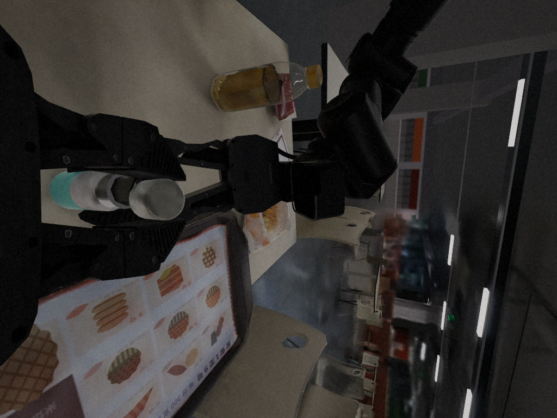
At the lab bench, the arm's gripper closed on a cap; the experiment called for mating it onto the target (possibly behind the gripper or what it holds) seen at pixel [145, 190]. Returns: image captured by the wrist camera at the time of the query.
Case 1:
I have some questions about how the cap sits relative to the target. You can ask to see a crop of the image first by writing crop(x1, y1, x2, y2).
crop(110, 140, 210, 240)
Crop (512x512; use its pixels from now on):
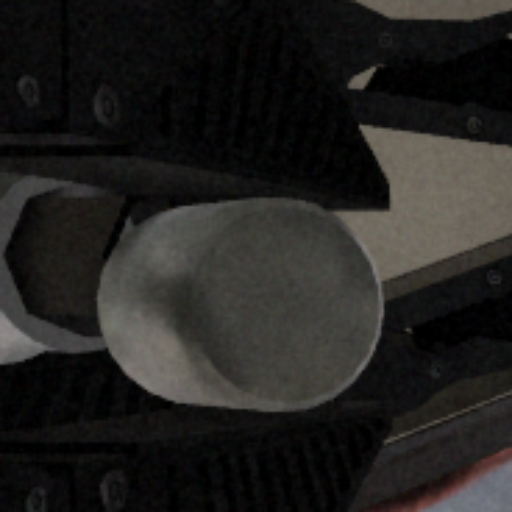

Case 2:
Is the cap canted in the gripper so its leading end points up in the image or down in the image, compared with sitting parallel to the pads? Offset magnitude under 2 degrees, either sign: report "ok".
ok

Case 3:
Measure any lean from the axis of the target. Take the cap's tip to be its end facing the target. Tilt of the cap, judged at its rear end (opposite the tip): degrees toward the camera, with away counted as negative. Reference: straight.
13°

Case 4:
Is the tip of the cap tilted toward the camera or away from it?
away

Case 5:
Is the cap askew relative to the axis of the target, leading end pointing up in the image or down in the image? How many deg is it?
1 degree down

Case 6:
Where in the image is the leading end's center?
(204, 305)

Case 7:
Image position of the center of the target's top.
(180, 259)

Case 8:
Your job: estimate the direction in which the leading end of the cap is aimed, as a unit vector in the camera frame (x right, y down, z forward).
[-0.78, -0.02, 0.62]

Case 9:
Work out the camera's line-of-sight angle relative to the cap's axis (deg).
25

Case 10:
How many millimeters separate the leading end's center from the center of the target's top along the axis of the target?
5.2 mm

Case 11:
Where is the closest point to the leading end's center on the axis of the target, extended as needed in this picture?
(204, 259)

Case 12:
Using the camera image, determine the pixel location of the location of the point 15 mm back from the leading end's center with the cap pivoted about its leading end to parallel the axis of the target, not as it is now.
(275, 307)

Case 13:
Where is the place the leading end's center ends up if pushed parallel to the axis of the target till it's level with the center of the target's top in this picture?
(181, 305)
